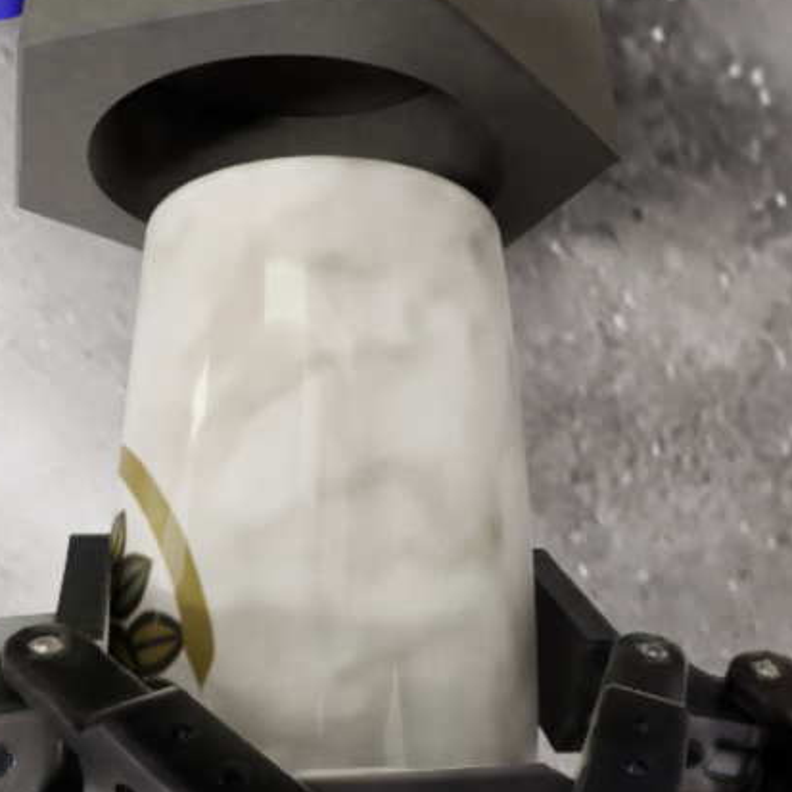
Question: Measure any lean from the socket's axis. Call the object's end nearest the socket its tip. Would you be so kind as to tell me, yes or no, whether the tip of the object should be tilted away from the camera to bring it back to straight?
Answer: Yes
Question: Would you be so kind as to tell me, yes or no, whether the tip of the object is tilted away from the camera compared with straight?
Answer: No
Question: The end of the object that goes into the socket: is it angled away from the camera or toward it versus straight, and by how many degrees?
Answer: Toward the camera, 3°
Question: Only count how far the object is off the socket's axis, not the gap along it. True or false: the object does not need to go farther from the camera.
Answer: True
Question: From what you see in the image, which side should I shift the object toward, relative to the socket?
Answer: The left
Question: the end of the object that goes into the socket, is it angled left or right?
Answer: left
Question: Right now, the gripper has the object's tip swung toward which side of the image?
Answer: Left
